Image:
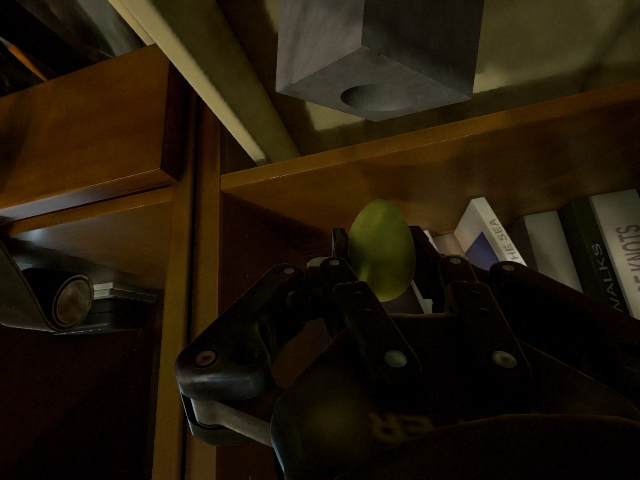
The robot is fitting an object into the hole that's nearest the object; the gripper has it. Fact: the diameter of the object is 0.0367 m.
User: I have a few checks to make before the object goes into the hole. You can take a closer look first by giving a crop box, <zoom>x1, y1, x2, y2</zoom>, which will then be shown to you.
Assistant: <zoom>230, 0, 600, 370</zoom>
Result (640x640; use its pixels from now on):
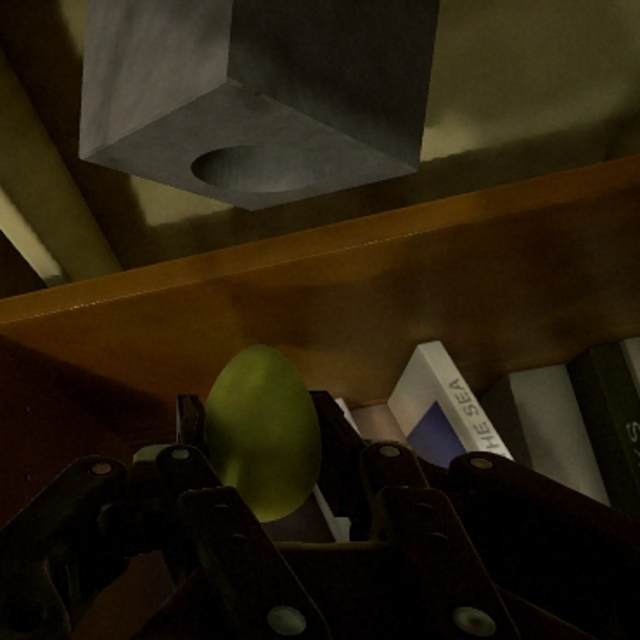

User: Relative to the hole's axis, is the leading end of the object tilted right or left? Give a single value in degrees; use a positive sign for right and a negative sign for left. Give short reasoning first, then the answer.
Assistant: Leading end at (260, 346)
50 mm back along its center line: (256, 508)
If it were straight, that would be at (245, 501)
The difference has a component of 10.4 px right
At about 3.31 px/mm, that's 10.4 / 3.31 = 3.1 mm
Its rear end leans asin(3.1 / 50) = 4° that way, so its leading end points left
Final answer: -4

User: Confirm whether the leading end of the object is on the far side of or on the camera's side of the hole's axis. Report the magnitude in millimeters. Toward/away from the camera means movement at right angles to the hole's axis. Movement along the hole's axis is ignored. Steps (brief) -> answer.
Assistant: Leading end at (260, 346), hole at (258, 171)
Gap along the axis ≈ 49.6 mm
Pushed straight in, it lands at (276, 180)
Its miss has a component of 8.4 px away from the camera
Scale that way ≈ 1.14 px/mm
Offset = 8.4 / 1.14 = 7.4 mm
Final answer: far side, 7.4 mm

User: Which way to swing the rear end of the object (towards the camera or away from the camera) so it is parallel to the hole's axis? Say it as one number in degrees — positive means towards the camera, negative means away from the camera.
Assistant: -19
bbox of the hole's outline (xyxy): [190, 144, 328, 192]
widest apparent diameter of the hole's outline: 138 px
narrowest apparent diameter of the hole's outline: 47 px
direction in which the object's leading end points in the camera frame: [0.06, -0.97, 0.21]
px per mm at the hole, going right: 3.5
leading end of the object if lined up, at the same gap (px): (242, 344)
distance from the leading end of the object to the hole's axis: 9.2 mm
